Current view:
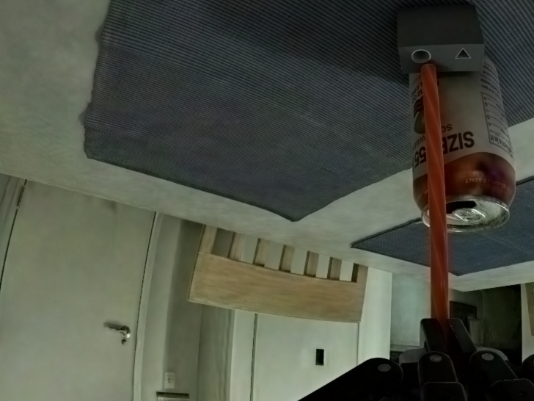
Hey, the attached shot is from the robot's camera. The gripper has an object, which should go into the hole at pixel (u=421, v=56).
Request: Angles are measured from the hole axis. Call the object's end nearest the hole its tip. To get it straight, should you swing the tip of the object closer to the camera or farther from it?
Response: farther
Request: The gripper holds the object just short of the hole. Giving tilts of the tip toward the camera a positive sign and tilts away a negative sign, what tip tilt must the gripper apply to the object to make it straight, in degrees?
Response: -5°
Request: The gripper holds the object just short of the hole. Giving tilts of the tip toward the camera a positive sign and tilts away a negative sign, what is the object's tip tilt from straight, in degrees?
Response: +5°
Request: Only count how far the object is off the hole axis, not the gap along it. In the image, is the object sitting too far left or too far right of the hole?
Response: Right
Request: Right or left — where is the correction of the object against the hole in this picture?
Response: Left
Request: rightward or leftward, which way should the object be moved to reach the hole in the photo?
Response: leftward
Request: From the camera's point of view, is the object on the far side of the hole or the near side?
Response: The far side
